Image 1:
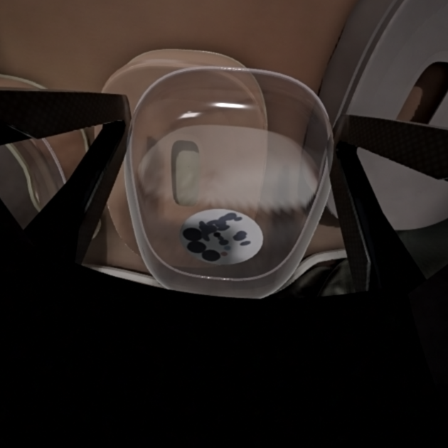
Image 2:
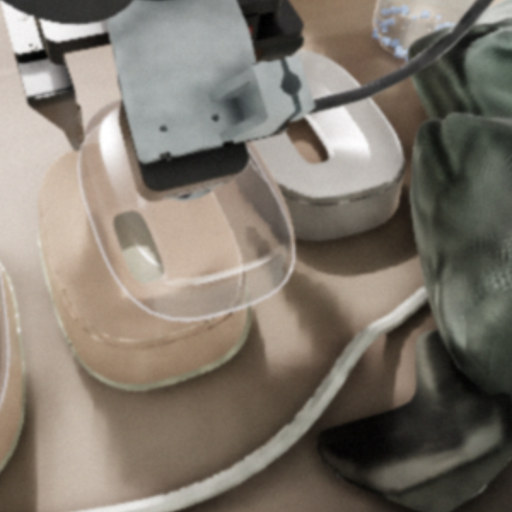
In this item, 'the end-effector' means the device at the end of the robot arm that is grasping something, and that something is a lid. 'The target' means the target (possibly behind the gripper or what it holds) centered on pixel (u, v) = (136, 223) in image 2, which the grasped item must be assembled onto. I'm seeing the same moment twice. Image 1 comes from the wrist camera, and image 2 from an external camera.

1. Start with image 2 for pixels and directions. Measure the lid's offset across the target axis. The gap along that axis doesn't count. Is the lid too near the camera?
No
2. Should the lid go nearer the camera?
Yes
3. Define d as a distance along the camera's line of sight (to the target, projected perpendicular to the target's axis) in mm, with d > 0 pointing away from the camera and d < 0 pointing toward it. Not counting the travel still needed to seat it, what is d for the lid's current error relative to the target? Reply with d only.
7.5
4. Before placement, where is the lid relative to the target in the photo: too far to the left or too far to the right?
It's too far to the right.
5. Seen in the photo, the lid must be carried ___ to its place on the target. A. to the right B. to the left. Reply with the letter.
B
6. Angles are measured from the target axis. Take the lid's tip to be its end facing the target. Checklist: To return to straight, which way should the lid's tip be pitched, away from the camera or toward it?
The tip should be pitched 4° toward the camera.
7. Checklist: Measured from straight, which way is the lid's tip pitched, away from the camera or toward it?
The tip is pitched 4° away from the camera.
